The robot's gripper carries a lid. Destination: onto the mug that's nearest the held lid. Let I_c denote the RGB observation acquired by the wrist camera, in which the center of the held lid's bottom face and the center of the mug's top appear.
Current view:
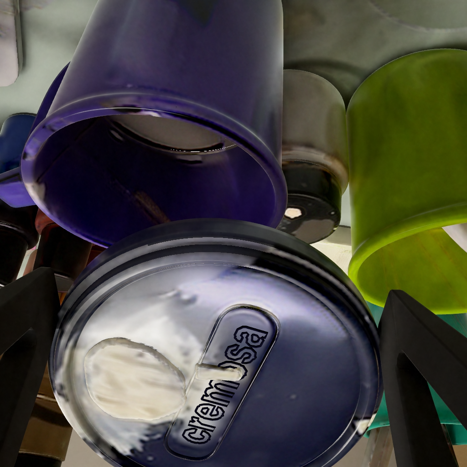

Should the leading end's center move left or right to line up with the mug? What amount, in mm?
24.0 mm left
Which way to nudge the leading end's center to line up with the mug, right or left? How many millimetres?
24.0 mm left
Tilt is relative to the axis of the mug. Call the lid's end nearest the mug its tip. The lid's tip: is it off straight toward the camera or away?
Away, by 32°.
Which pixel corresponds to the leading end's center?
(217, 363)
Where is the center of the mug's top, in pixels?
(156, 202)
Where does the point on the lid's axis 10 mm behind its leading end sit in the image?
(216, 390)
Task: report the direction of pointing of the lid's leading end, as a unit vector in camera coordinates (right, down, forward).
[0.01, -0.45, 0.89]
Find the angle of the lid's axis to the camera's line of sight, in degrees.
42
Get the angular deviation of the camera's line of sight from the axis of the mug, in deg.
56
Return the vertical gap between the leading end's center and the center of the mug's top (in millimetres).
52.5
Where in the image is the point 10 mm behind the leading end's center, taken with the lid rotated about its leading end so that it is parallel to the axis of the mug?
(215, 400)
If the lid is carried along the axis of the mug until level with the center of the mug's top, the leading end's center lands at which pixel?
(229, 207)
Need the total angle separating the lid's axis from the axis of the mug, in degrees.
32
